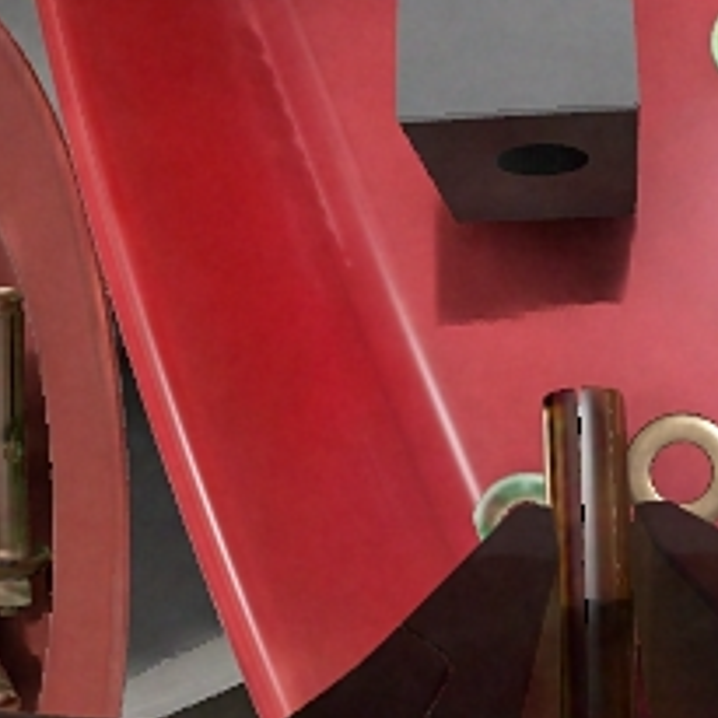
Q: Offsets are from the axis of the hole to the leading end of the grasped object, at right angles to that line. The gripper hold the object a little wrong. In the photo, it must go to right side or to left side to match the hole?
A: Left side
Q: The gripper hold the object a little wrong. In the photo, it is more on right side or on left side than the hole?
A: Right side
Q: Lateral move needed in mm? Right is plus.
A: -4 mm
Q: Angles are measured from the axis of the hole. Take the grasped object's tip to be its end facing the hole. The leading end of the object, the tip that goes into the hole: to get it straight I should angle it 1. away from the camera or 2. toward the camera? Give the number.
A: 2
